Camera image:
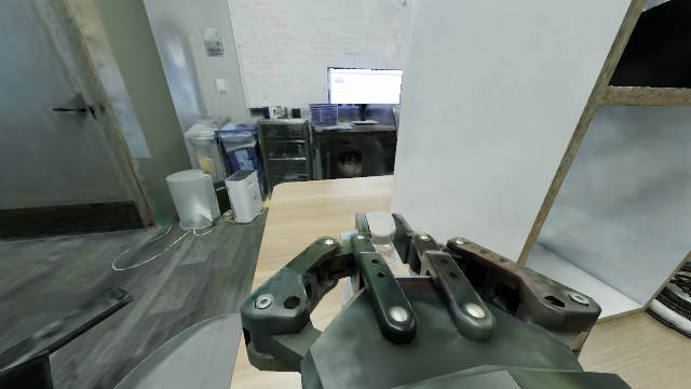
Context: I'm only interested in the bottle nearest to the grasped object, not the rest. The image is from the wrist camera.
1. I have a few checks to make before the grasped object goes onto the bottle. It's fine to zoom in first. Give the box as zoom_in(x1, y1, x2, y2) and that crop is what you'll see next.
zoom_in(320, 180, 430, 290)
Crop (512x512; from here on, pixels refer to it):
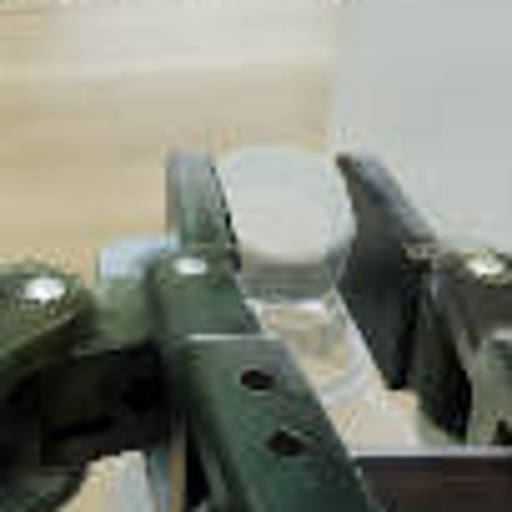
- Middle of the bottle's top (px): (292, 291)
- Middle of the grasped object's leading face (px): (272, 241)
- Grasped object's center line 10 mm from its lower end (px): (280, 201)
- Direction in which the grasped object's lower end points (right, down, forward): [-0.03, 0.76, 0.65]
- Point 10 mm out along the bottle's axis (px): (297, 243)
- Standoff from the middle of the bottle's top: 11.5 mm
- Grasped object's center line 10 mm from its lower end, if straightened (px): (277, 190)
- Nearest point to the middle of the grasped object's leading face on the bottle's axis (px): (298, 236)
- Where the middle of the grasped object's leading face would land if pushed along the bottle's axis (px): (267, 297)
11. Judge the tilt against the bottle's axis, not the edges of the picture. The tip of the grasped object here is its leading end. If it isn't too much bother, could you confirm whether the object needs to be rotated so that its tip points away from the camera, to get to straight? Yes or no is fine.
No
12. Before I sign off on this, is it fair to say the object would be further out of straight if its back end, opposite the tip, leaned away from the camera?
No
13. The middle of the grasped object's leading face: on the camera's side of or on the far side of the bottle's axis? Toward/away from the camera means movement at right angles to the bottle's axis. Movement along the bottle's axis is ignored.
Camera's side
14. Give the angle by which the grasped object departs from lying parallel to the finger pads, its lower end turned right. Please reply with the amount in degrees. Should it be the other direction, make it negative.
1
